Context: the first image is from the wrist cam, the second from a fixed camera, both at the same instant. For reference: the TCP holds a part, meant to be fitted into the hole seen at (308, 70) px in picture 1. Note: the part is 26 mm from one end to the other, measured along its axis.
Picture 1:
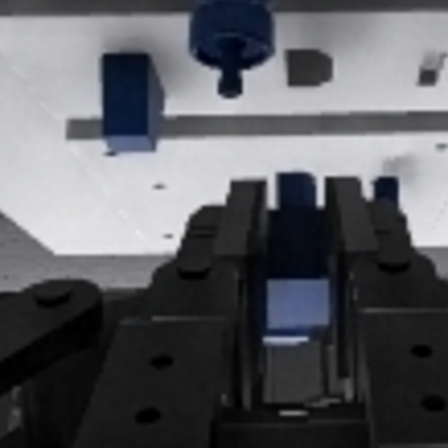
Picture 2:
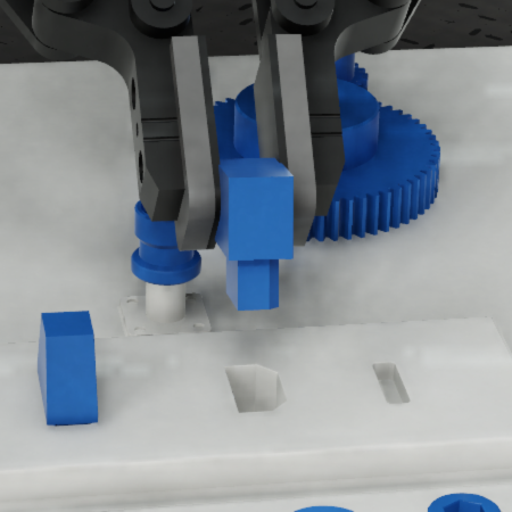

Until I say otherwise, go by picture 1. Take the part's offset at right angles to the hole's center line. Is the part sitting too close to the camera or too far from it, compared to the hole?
Too far
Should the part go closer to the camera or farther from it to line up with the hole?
Closer
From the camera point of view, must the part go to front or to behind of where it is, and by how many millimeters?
To front, 9.7 mm
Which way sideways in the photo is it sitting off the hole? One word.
left
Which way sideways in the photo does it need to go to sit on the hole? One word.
right
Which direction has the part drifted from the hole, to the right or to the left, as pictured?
It has drifted to the left.
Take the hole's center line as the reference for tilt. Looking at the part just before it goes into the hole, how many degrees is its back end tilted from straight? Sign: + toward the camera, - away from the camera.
+15°
